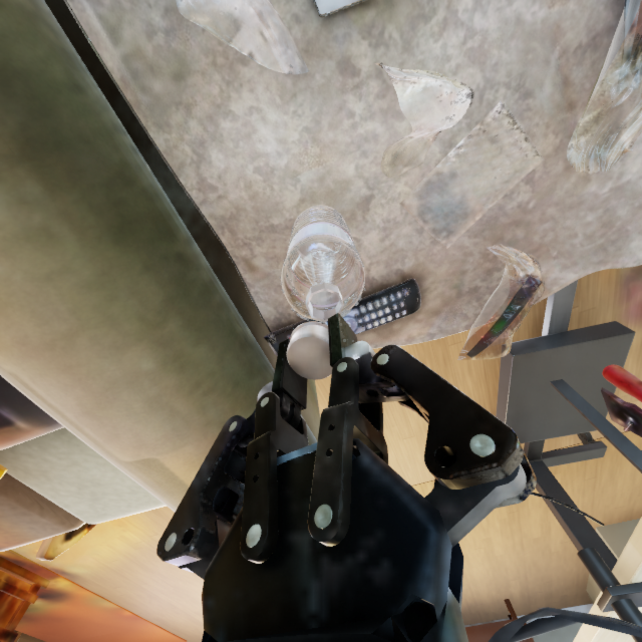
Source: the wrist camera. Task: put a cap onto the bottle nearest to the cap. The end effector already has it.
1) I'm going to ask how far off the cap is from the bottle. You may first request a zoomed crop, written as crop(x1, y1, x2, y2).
crop(240, 240, 380, 380)
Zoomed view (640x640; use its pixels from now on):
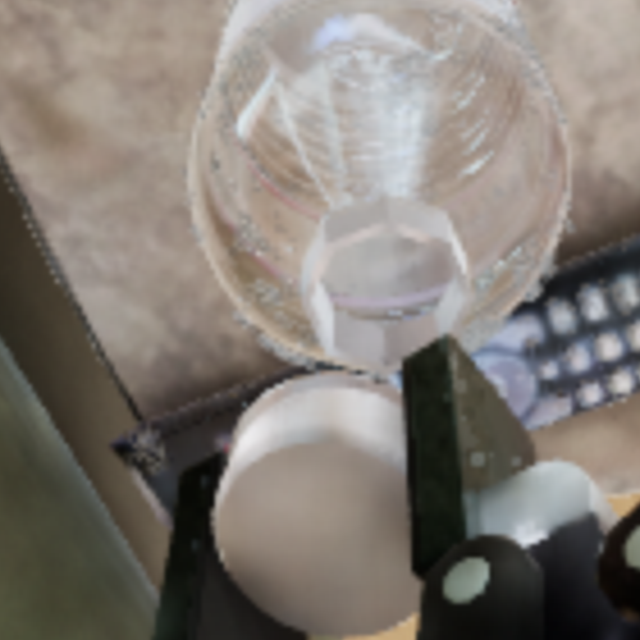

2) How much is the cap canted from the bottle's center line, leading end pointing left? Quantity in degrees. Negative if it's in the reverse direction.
-12.5

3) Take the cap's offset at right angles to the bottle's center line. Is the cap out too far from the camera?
Yes

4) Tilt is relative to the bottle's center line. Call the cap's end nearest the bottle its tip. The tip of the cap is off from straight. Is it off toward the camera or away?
away

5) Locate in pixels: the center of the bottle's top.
(388,299)

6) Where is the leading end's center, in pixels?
(347,481)

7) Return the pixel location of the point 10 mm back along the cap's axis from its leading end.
(329,524)

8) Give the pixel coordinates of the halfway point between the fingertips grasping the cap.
(354,451)

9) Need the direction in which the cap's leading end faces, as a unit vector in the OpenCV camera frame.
[0.19, -0.43, 0.88]

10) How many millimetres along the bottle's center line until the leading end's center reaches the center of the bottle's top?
36 mm

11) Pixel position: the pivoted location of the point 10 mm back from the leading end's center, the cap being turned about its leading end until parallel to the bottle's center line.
(348,530)

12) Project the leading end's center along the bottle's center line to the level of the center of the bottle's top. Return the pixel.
(343,339)
